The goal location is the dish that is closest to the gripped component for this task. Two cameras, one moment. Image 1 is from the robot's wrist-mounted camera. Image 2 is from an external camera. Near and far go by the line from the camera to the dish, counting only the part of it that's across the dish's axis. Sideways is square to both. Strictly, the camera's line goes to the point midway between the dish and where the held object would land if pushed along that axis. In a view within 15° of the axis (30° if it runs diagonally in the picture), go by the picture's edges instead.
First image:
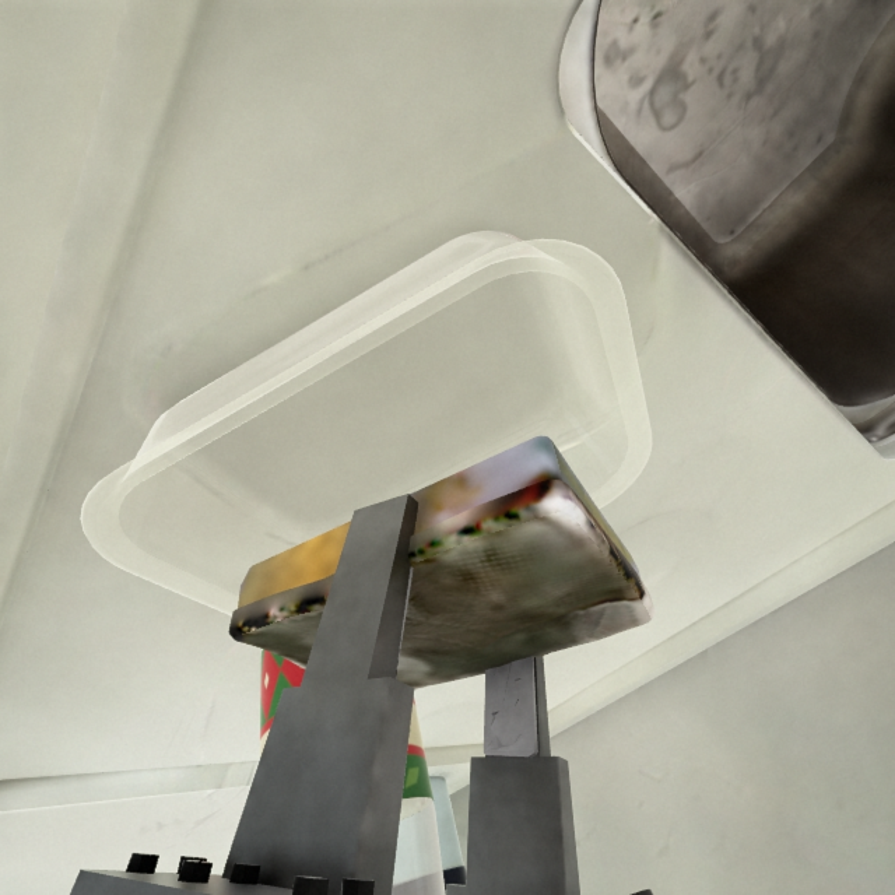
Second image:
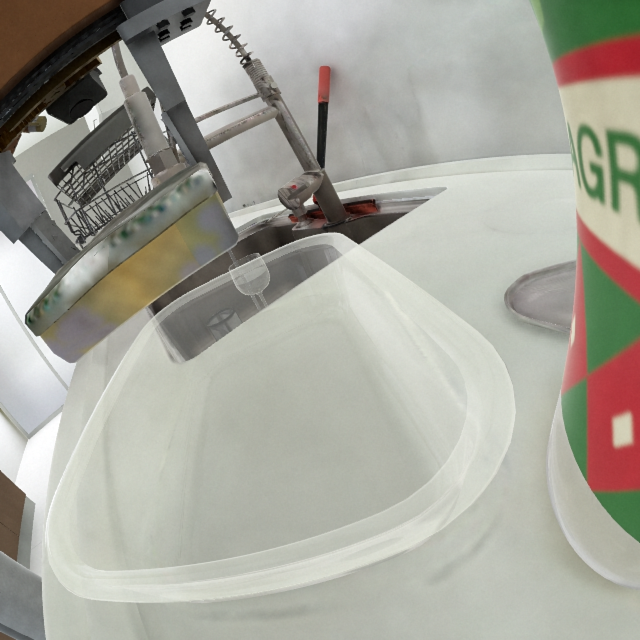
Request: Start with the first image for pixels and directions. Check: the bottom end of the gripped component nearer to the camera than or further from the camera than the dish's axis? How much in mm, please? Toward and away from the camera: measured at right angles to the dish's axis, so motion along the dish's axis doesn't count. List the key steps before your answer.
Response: The first image: leading end at (444,558), dish at (404,500)
The second image: leading end at (158,255), dish at (223,332)
Let g be the gap along the axis, d the offset away from the first image's camera, and s the offset to the right in the first image
s ≈ 7.6 mm
In the first image it looks 18.9 mm out along the axis: 0.78 g + 0.62 d - 0.02 s = 18.9
In the second image it looks 38.9 mm out along the axis: 0.93 g - 0.22 d + 0.29 s = 38.9
Solving: g = 36.0 mm, d = -14.6 mm
Final answer: nearer, 14.6 mm

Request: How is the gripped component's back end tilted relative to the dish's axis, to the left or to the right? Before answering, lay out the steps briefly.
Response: Leading end at (444,558)
20 mm back along its center line: (448,627)
If it were straight, that would be at (463,624)
The difference has a component of 14.9 px to the left
At about 3.9 px/mm, that's 14.9 / 3.9 = 3.8 mm
Its back end leans asin(3.8 / 20) = 11° that way, so its leading end points to the right
Final answer: left

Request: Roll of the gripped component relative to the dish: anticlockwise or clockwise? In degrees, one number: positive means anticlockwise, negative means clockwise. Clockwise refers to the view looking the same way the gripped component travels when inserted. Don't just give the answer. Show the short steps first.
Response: Across its leading end, its midline runs from (322,604) to (597,501)
Matched to the dish, that would run from (312,598) to (602,511)
So it's rolled about 6° anticlockwise
Final answer: 6

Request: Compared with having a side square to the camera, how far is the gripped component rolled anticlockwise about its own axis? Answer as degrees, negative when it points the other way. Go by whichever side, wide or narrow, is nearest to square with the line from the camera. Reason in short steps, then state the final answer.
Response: Across its leading end, its midline runs from (322,604) to (597,501)
Square to the camera, that would run from (284,569) to (602,549)
So it's rolled about 30° anticlockwise
Final answer: 30

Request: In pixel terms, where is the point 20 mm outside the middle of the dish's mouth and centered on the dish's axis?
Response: (415,546)

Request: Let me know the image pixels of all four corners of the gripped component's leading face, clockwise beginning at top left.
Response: (243,561), (549,426), (632,556), (382,637)

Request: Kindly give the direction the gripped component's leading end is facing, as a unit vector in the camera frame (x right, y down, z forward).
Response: [-0.05, -0.71, 0.70]

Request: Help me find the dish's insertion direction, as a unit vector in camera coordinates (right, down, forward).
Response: [-0.24, -0.69, 0.68]

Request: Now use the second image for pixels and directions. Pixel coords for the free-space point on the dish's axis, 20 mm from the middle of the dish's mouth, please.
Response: (197,287)

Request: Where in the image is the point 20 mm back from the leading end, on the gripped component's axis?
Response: (129,213)

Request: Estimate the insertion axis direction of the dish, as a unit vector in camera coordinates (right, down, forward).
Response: [0.36, 0.81, 0.46]

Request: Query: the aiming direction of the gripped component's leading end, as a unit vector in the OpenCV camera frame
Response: [0.39, 0.69, 0.61]

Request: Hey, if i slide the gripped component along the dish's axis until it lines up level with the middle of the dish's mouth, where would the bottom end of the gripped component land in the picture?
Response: (202,330)

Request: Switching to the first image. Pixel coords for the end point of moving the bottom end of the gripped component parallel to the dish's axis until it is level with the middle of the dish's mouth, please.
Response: (418,468)
